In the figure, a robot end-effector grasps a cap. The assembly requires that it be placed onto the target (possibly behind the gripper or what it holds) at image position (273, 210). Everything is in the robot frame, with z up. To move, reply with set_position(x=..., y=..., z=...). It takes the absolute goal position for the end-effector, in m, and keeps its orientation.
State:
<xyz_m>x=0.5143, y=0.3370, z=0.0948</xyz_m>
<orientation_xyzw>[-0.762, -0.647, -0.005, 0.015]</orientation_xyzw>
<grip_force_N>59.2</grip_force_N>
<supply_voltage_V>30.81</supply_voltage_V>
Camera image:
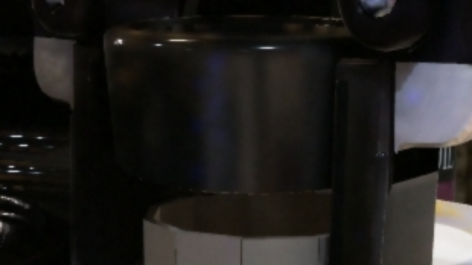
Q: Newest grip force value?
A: 59.2 N
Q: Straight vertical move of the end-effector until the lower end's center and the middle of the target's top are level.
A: set_position(x=0.5143, y=0.3370, z=0.0871)
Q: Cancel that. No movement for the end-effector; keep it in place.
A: set_position(x=0.5143, y=0.3370, z=0.0948)
